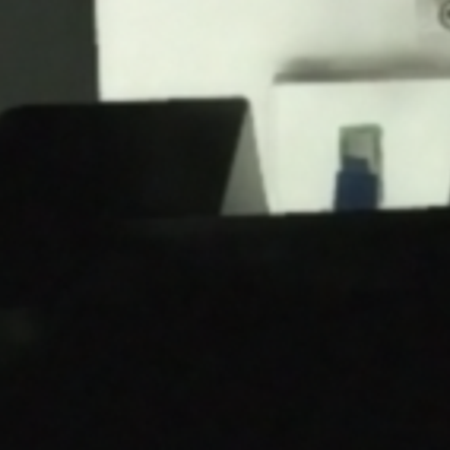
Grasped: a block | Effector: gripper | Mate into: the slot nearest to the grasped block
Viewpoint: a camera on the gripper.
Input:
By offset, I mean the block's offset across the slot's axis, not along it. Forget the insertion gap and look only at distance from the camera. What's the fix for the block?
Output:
Move it away from the camera.

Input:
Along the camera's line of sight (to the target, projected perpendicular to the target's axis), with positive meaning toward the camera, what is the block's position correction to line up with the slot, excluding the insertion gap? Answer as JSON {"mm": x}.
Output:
{"mm": -8.9}

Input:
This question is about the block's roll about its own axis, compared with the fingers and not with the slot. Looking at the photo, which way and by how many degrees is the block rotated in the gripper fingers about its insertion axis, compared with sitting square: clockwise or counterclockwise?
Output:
clockwise, 9°

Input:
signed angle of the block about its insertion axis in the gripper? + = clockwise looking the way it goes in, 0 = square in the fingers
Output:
+9°

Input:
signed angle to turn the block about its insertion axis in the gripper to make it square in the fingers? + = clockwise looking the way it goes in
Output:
-9°

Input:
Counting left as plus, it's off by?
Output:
3.2 mm

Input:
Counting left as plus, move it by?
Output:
-3.2 mm

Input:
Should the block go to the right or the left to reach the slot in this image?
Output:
The right

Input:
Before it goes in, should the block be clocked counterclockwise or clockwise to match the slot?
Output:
counterclockwise

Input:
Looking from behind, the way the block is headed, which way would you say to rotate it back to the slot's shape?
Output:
Counterclockwise.

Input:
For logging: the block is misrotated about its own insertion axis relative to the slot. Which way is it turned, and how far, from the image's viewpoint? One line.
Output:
clockwise 8 degrees
